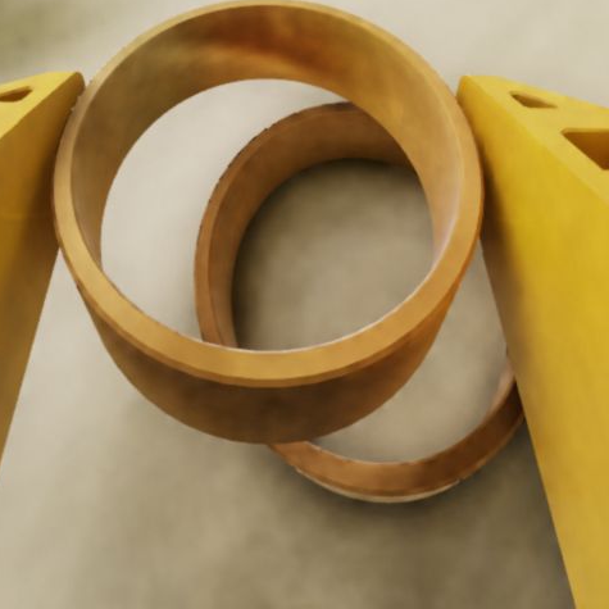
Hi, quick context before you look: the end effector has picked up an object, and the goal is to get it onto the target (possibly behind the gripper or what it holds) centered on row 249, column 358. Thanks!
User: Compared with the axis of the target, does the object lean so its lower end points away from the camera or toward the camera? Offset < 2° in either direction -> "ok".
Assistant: toward

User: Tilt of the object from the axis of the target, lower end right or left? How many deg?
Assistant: 9° left

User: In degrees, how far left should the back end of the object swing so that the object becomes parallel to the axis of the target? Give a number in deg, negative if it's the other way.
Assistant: 9

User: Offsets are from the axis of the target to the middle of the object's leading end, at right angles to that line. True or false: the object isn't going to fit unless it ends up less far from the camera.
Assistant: True

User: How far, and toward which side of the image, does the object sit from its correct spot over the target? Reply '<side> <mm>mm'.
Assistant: left 16mm

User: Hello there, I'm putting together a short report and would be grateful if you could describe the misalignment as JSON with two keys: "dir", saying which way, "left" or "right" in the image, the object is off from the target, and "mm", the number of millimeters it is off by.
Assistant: {"dir": "left", "mm": 16}

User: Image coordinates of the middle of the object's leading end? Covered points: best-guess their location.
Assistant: (266, 203)

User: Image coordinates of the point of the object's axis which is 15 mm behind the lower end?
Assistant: (266, 156)

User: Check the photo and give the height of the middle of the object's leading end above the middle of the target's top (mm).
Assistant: 10

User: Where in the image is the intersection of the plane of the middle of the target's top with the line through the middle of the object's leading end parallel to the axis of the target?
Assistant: (273, 225)
